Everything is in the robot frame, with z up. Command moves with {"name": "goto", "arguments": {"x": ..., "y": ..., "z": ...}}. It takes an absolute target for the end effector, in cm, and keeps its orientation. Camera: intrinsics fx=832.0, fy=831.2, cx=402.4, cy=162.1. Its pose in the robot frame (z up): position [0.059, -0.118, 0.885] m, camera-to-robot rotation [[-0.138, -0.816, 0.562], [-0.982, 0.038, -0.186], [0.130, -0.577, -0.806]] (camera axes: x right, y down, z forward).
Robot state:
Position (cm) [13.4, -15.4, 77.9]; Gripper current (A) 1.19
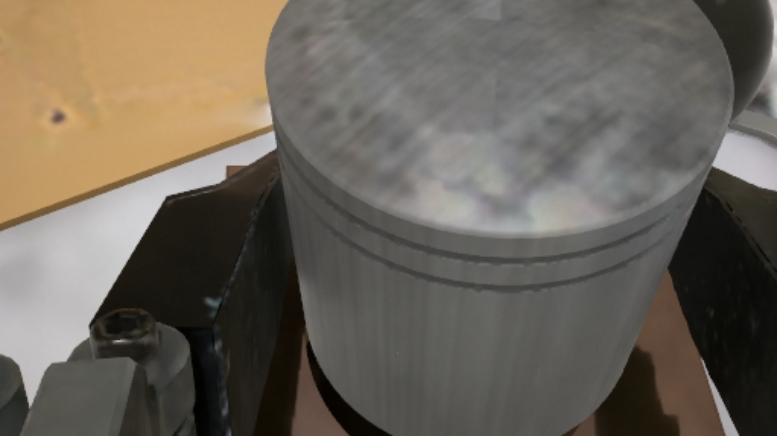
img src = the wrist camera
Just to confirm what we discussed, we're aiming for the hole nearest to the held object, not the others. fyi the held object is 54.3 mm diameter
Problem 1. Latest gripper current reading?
1.19 A

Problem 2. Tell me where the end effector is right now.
[13.4, -15.4, 77.9]

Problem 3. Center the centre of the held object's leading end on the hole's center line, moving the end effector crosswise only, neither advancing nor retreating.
{"name": "goto", "arguments": {"x": 13.6, "y": -15.6, "z": 77.9}}
